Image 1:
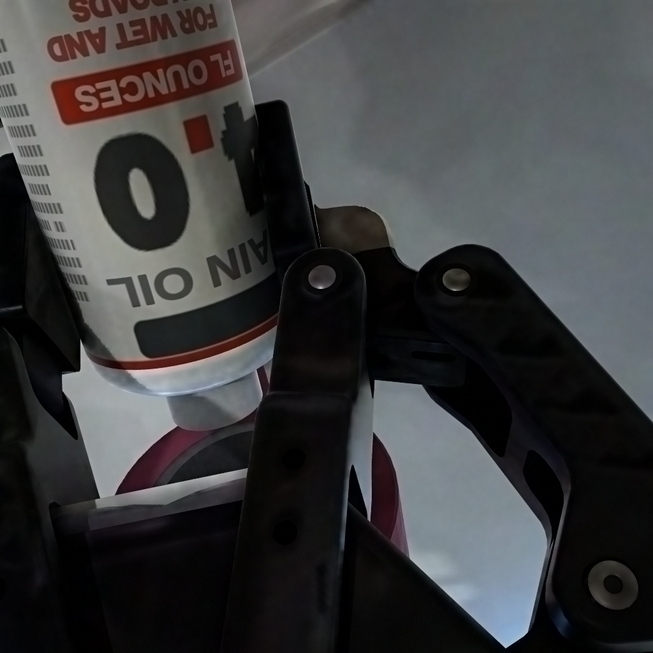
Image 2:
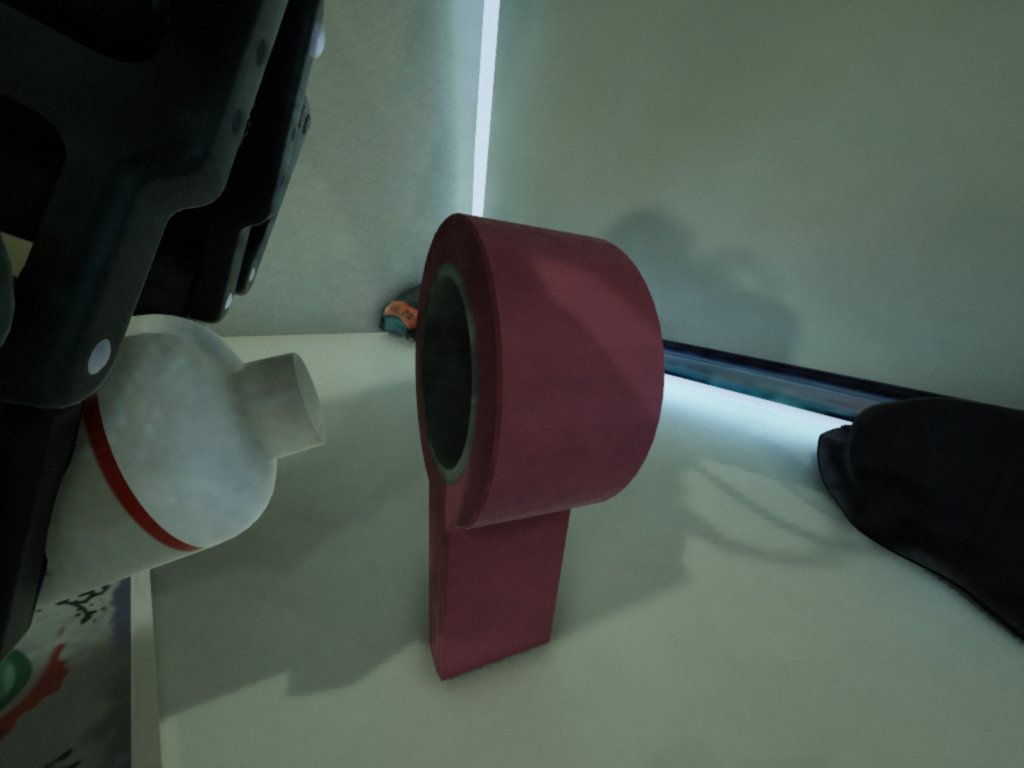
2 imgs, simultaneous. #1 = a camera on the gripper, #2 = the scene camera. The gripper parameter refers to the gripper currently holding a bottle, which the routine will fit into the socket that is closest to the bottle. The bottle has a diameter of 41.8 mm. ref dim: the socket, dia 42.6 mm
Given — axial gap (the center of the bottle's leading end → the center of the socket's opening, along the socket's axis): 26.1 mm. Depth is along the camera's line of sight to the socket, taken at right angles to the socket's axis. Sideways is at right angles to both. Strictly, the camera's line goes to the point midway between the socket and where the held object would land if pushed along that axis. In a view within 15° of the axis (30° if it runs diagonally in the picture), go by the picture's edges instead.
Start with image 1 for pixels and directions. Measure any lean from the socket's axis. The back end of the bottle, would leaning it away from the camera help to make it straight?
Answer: No
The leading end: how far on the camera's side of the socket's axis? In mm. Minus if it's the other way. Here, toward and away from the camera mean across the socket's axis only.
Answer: -4.6
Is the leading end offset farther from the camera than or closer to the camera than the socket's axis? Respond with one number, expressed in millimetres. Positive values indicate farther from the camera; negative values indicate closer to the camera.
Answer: +4.6
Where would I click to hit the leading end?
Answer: (217, 405)
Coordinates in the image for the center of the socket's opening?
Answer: (248, 501)
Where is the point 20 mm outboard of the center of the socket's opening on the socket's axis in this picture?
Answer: (226, 441)
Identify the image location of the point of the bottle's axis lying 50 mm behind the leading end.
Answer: (148, 168)
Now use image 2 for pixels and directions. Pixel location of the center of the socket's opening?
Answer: (441, 373)
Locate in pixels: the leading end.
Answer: (311, 398)
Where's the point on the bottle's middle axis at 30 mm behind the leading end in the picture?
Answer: (122, 448)
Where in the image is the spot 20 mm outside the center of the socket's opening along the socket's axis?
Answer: (344, 374)
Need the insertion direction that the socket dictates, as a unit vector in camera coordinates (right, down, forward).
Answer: [0.91, -0.02, 0.42]
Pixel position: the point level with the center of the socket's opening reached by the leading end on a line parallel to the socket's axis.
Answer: (440, 393)
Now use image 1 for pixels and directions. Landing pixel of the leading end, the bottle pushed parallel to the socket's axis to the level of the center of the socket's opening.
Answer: (246, 485)
